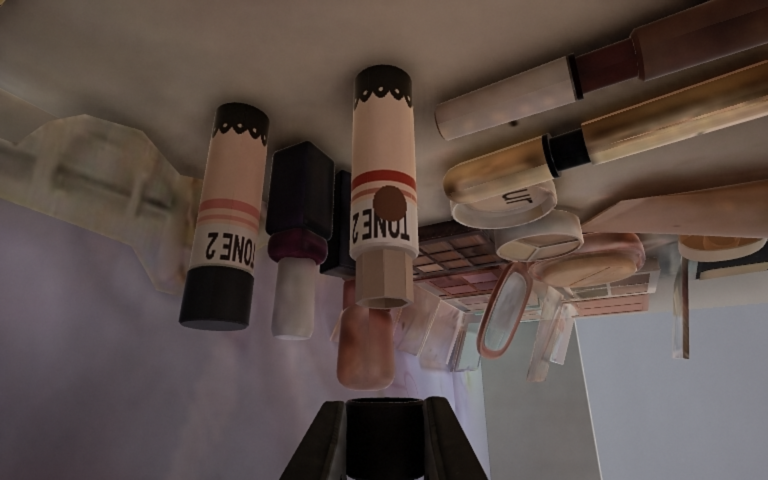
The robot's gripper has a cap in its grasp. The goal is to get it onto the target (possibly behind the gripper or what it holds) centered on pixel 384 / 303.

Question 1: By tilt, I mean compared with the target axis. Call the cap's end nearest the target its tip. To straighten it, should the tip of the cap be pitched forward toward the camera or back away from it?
The tip should be pitched back away from the camera.
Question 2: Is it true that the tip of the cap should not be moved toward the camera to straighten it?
Yes
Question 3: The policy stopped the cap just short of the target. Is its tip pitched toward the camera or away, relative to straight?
Its tip is pitched toward the camera.
